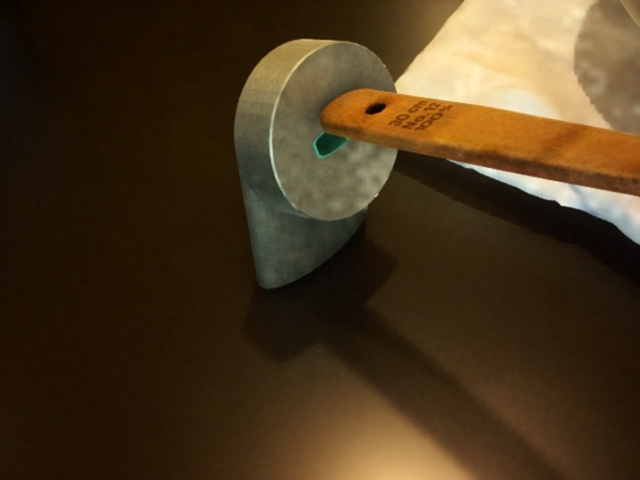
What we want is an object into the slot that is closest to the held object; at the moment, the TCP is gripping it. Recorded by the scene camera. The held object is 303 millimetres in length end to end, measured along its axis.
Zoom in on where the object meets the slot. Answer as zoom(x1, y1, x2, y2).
zoom(160, 0, 510, 350)
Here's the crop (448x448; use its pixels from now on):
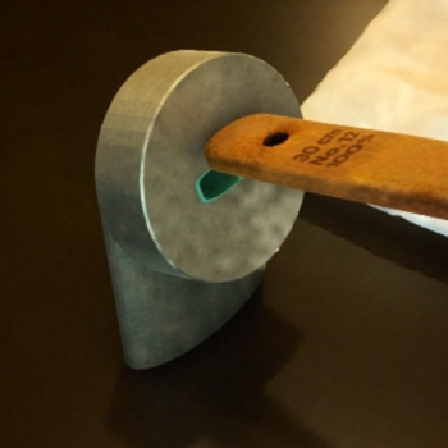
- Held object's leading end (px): (225, 140)
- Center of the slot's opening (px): (231, 170)
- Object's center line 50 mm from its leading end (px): (371, 164)
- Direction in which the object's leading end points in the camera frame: [-0.66, -0.21, 0.72]
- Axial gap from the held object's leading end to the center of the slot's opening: 2.1 mm
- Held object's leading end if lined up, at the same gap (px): (236, 171)
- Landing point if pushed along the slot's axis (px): (219, 139)
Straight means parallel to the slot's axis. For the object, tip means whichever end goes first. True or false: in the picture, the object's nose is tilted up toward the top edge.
True
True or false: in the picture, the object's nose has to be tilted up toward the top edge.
False
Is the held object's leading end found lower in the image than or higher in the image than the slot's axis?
Higher
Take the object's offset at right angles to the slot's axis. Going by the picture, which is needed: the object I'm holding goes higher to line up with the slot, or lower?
lower
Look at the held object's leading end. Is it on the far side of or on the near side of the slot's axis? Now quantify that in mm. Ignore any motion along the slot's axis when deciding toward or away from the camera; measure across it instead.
Near side, 5.7 mm
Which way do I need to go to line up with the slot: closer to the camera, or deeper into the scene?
Deeper into the scene.
